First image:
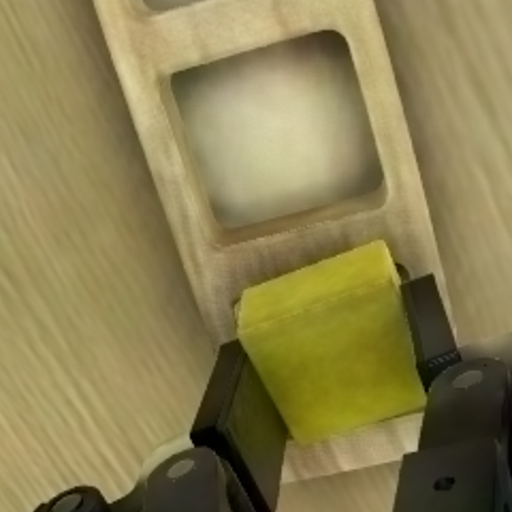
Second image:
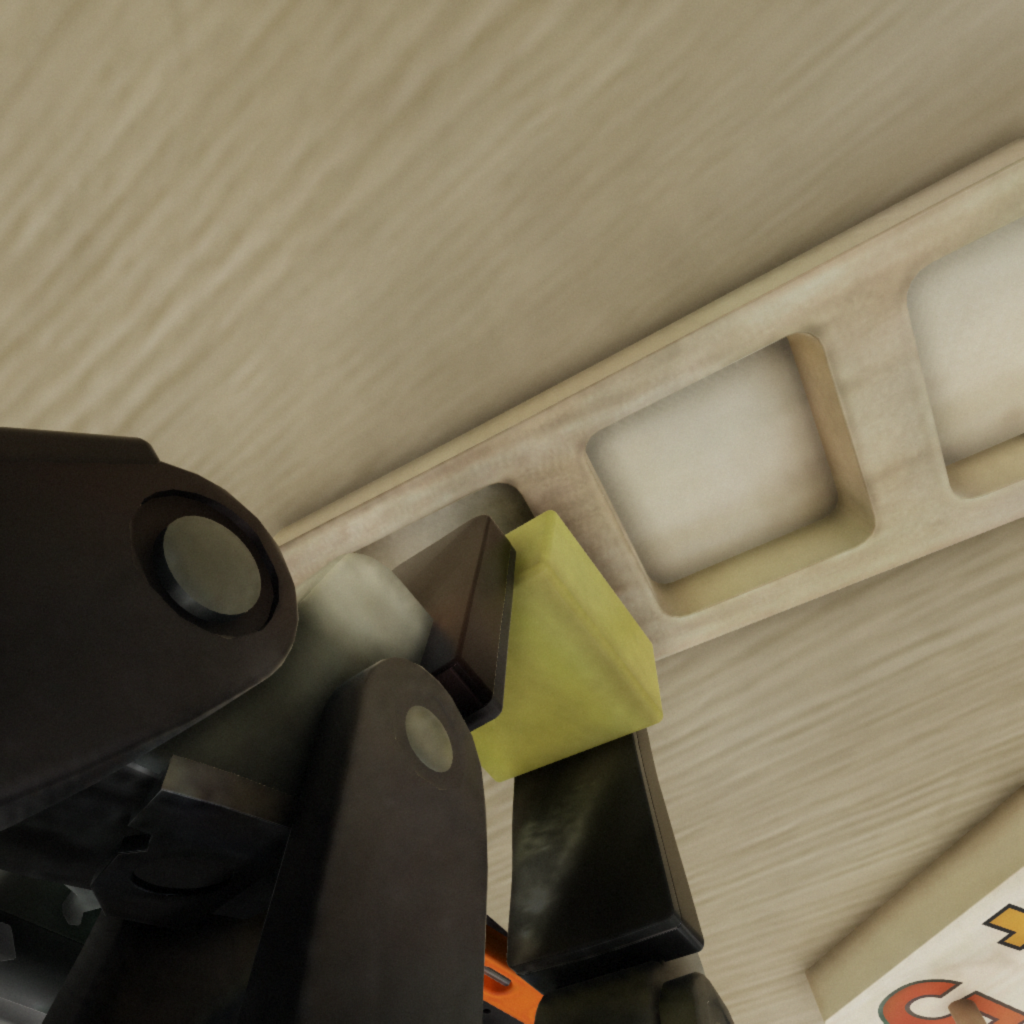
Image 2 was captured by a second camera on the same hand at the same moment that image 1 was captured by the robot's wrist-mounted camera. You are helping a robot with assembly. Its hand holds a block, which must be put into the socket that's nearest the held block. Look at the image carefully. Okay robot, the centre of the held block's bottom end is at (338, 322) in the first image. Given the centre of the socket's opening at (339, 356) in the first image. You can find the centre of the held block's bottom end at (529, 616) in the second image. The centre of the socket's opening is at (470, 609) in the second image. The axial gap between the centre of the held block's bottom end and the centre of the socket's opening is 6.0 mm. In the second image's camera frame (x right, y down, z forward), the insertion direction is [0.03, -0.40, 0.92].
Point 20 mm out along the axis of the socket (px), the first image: (340, 403)
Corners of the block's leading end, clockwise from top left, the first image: (240, 289), (383, 236), (431, 353), (298, 398)
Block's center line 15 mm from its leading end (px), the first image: (341, 363)
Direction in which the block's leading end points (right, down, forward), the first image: [0.03, -0.44, 0.90]
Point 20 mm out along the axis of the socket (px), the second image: (456, 683)
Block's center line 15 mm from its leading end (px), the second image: (519, 678)
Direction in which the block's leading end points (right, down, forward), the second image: [0.13, -0.44, 0.89]
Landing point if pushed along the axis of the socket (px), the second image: (529, 597)
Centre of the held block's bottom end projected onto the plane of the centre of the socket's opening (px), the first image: (338, 310)

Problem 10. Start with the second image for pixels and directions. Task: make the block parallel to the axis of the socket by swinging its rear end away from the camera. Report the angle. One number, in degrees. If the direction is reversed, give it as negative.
-3.4

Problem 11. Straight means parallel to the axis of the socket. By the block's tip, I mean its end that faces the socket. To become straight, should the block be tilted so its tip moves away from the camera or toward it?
It should be tilted so its tip moves away from the camera.

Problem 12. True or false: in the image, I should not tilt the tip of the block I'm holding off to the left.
False

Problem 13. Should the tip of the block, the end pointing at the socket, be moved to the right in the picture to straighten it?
No

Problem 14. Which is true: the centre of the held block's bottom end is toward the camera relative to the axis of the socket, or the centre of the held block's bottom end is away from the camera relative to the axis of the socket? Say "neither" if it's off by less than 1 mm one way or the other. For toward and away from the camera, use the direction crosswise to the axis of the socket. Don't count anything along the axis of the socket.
Toward

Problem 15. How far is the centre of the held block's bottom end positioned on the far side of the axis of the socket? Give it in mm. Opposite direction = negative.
-3.9

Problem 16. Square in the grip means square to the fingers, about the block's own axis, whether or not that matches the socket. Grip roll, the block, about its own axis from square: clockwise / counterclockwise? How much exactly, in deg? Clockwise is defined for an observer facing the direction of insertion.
Counterclockwise, 1.2 deg

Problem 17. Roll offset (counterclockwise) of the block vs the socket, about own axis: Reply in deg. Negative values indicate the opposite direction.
7.6

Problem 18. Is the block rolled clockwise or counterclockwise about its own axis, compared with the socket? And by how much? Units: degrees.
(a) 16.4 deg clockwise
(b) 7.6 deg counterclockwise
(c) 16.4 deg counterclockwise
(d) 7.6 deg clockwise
b

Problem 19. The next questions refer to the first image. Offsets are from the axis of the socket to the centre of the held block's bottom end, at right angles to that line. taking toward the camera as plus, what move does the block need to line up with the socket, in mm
-11.4 mm

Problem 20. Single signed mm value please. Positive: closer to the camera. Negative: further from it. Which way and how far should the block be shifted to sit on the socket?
-11.4
